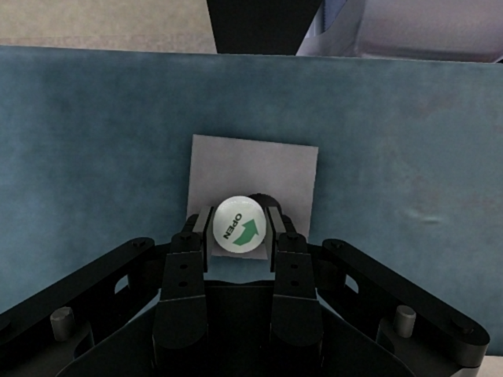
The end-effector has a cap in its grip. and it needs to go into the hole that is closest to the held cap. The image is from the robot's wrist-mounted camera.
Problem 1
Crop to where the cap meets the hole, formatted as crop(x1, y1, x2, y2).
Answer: crop(140, 120, 320, 300)
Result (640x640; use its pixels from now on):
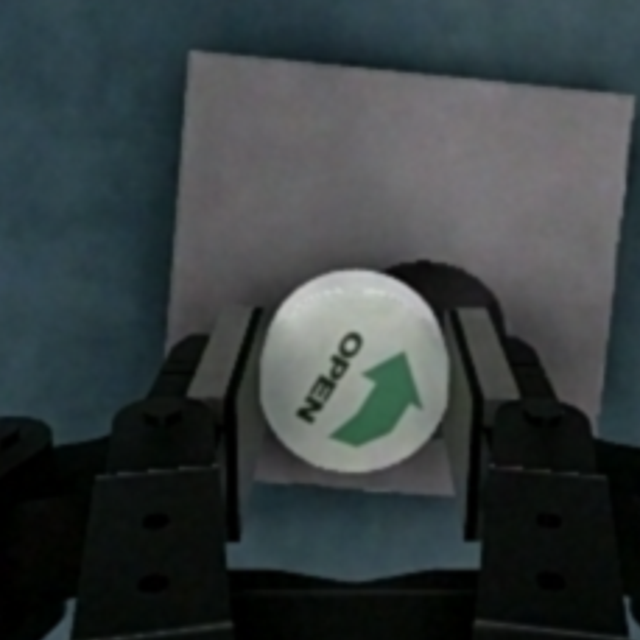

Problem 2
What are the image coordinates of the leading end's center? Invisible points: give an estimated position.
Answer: (354, 358)

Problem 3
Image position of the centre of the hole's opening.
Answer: (423, 351)

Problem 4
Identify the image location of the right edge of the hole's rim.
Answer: (513, 350)

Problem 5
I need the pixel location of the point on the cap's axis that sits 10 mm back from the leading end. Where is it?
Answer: (354, 376)

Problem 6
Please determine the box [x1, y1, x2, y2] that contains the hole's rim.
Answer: [332, 261, 513, 440]

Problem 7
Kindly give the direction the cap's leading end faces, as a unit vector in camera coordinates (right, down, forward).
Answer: [-0.04, -0.18, 0.98]

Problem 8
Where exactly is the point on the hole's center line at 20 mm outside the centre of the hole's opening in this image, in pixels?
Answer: (432, 375)

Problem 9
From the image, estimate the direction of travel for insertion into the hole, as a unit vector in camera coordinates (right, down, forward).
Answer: [-0.04, -0.08, 1.00]

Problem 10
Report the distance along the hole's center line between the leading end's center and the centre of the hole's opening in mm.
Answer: Hard to tell when looking along the axis: probably 0 to 9 mm. A look from the side would settle it.

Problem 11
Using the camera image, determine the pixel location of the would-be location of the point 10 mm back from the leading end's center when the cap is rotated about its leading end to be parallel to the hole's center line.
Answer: (354, 370)

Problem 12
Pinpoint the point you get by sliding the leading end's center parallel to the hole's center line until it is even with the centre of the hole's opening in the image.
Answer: (354, 354)

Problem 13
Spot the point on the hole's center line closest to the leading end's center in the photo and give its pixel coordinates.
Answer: (424, 355)

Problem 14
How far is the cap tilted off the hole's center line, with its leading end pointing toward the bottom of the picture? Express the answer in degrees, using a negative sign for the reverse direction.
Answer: -5.8

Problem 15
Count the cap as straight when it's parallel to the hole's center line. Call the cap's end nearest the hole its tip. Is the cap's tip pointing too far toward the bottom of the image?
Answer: No

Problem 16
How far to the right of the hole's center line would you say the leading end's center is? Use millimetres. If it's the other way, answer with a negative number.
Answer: -12
